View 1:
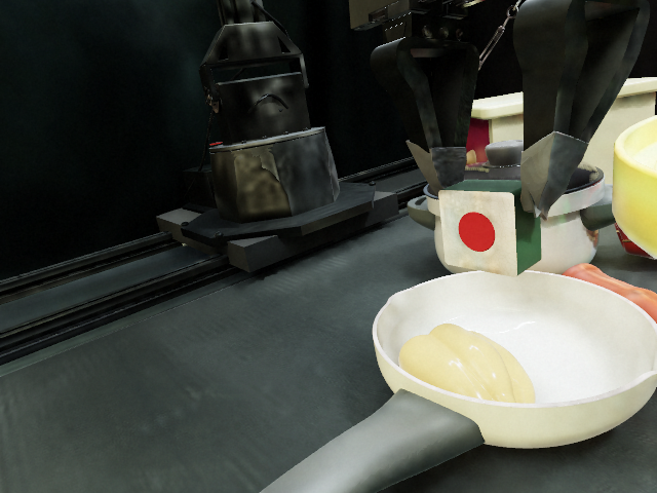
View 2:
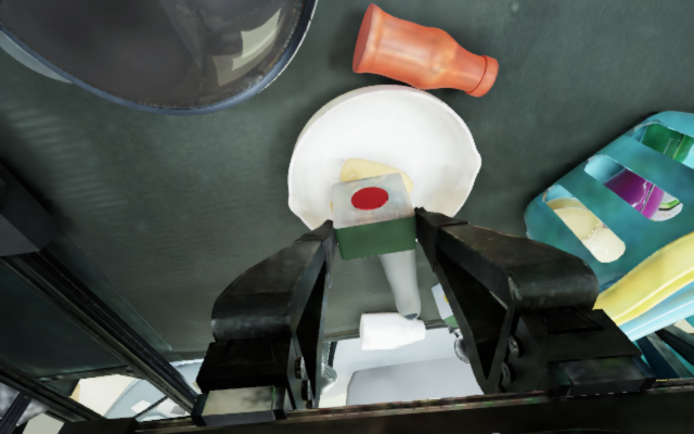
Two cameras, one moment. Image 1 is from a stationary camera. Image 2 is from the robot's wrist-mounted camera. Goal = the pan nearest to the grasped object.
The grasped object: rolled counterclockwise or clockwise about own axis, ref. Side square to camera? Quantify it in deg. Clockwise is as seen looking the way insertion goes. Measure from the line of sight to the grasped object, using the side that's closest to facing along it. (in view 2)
clockwise, 2°

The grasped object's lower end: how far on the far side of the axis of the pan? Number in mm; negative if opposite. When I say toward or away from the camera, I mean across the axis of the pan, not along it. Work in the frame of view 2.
-12.4

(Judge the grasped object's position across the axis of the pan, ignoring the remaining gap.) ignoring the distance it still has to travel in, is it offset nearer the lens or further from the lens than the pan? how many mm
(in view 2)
nearer the lens, 12.4 mm

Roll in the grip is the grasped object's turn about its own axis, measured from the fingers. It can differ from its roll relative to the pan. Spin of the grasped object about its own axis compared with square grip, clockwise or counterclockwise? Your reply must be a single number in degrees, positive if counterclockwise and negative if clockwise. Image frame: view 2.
4

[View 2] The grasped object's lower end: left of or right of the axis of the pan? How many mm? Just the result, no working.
left, 9.3 mm

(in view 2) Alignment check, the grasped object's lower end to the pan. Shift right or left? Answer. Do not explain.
right

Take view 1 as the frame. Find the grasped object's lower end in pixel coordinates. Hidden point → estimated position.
x=491, y=263

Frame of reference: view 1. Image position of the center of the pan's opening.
x=501, y=322

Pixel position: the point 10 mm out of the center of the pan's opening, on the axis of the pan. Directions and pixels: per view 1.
x=500, y=302

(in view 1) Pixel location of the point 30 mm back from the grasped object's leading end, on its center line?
x=487, y=200

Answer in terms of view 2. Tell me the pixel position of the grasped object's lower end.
x=368, y=193

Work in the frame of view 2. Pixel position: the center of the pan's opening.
x=382, y=184

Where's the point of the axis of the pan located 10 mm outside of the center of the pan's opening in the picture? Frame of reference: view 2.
x=385, y=193

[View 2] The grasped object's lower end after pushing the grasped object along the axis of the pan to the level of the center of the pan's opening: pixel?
x=363, y=172

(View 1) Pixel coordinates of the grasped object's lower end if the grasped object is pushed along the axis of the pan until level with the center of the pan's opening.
x=494, y=306

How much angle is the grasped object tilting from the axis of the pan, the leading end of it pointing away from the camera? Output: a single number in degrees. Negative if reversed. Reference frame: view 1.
-1
